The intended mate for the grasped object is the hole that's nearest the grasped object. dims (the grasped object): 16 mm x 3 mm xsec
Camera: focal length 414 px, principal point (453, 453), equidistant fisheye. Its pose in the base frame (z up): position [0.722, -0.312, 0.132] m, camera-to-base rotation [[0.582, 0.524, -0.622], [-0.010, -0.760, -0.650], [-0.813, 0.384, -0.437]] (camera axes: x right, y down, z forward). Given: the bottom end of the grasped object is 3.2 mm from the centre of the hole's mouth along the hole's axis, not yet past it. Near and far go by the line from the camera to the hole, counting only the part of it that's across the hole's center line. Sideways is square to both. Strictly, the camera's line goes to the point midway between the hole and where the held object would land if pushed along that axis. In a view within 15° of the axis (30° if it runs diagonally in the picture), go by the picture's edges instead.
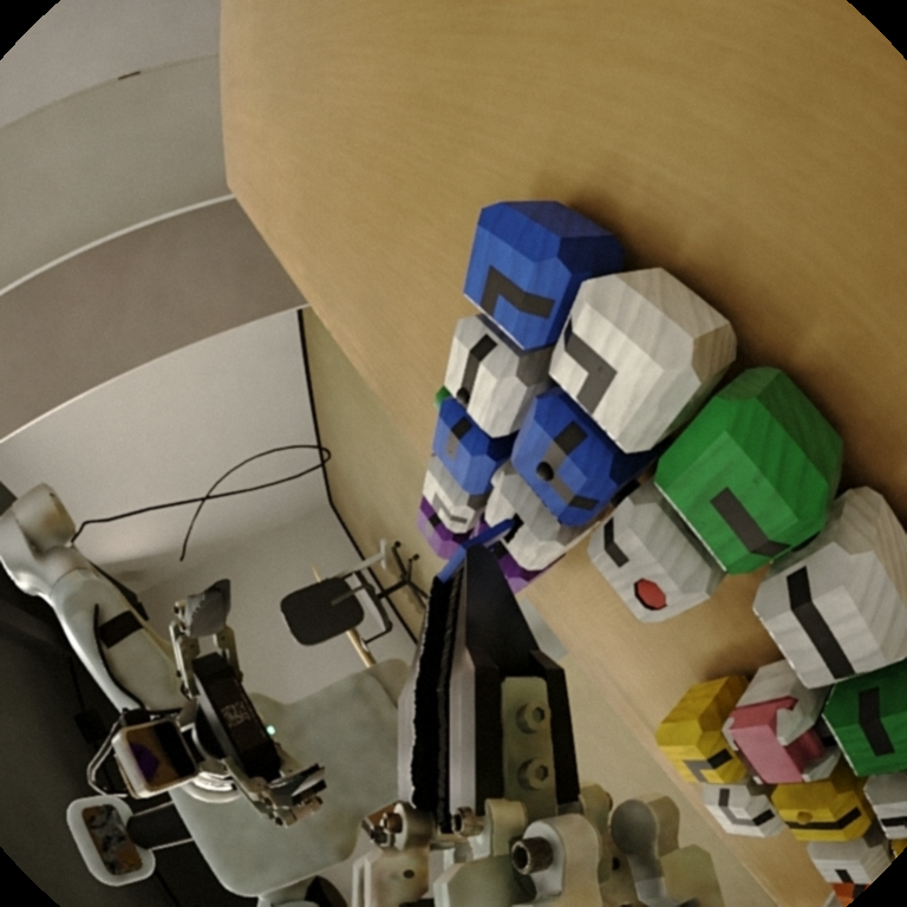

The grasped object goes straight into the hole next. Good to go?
Not yet. Tilt the grasped object's back end 19° away from the camera, pivoting on its leading end. Twist it 2° clockwise, as seen from its back end. Shift the grasped object 1 mm away from the camera. Then guide it straight in.
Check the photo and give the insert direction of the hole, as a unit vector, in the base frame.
[0.00, 0.00, -1.00]
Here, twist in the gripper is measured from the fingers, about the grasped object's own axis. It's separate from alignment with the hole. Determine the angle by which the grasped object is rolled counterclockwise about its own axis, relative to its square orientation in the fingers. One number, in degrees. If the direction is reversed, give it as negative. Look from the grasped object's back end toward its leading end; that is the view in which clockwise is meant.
+1
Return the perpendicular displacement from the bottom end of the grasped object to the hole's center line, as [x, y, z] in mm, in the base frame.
[-0.2, -0.6, 0.0]
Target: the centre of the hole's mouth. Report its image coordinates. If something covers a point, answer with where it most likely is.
(510, 529)
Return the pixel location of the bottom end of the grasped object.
(503, 534)
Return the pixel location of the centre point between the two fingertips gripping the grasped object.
(466, 557)
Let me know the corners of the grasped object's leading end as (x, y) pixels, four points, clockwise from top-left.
(513, 516), (518, 521), (493, 550), (489, 545)
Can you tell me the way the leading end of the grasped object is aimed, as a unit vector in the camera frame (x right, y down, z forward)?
[0.68, -0.23, 0.70]
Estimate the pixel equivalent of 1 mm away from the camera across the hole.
1.6
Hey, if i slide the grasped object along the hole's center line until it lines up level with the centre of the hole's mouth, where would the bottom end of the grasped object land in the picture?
(511, 529)
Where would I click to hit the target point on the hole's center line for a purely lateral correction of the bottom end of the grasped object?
(502, 534)
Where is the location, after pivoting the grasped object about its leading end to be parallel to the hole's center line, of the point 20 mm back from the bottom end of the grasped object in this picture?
(447, 567)
